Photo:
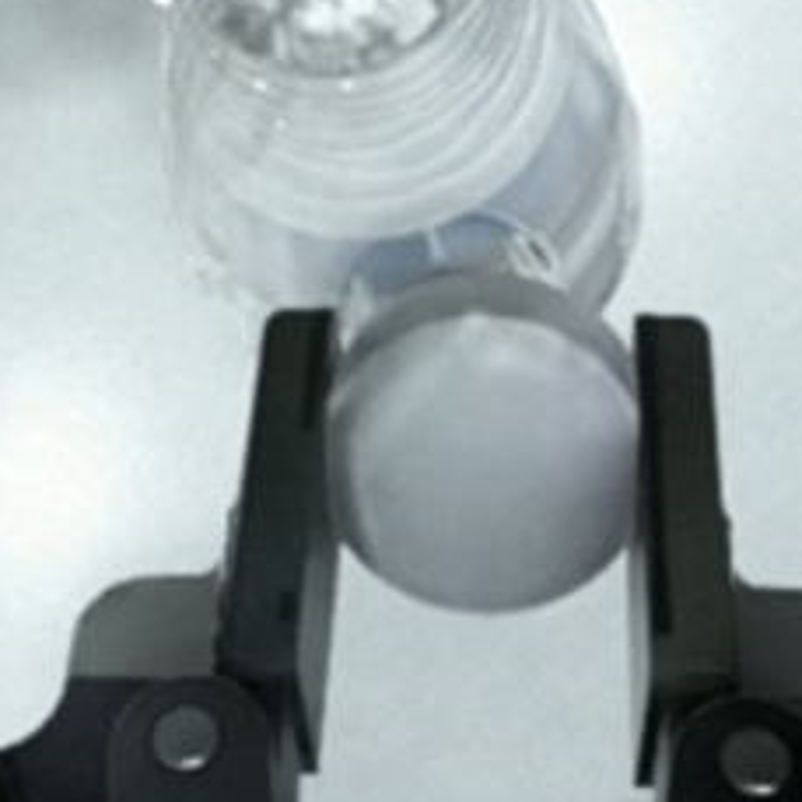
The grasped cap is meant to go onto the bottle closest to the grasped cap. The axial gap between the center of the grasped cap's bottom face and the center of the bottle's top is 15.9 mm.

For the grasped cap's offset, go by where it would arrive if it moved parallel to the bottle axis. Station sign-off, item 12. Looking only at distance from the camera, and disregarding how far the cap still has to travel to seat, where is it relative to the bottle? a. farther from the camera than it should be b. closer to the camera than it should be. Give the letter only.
b
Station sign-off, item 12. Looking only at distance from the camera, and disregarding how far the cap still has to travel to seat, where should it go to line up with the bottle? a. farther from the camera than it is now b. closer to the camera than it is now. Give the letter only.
a
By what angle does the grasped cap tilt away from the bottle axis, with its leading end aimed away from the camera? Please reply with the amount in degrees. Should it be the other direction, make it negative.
+9
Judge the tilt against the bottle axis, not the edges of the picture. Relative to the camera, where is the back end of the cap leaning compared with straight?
Toward the camera
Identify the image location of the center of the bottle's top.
(462, 358)
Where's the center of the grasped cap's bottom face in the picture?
(486, 416)
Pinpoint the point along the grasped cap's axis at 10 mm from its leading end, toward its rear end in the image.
(483, 462)
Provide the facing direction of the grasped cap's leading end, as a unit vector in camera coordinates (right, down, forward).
[0.09, -0.37, 0.92]
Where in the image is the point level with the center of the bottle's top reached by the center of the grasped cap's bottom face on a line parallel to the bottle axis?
(462, 336)
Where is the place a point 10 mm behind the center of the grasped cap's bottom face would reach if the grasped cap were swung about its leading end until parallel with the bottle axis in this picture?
(504, 473)
